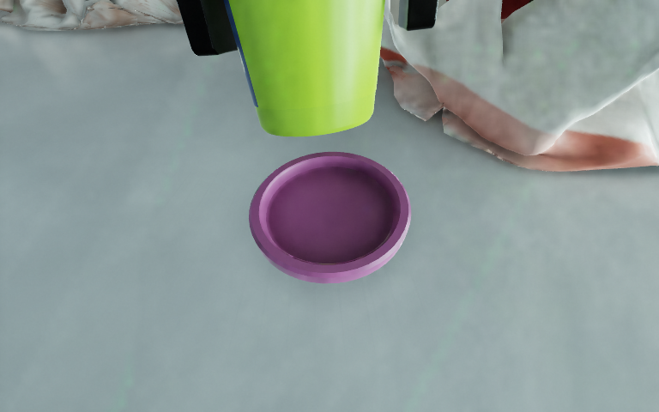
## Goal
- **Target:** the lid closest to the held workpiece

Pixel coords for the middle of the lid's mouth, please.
(328, 203)

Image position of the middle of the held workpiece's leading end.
(317, 119)

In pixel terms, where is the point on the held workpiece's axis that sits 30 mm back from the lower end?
(302, 11)

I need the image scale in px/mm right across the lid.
3.2

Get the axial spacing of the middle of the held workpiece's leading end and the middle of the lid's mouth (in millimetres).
11 mm

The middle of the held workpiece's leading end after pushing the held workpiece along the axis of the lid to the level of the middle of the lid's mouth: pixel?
(319, 145)

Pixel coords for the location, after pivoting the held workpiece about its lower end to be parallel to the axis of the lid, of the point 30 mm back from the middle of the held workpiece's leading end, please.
(306, 17)

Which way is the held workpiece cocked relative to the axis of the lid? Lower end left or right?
right

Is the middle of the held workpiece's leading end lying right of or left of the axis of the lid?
left

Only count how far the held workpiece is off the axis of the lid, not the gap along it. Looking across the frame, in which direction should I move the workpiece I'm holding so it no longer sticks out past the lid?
To the right.

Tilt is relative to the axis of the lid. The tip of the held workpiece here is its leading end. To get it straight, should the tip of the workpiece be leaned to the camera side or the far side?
Lean it 22° to the far side.

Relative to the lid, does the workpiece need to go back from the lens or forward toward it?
Forward toward the lens, 27 mm.

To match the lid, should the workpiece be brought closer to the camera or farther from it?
Closer
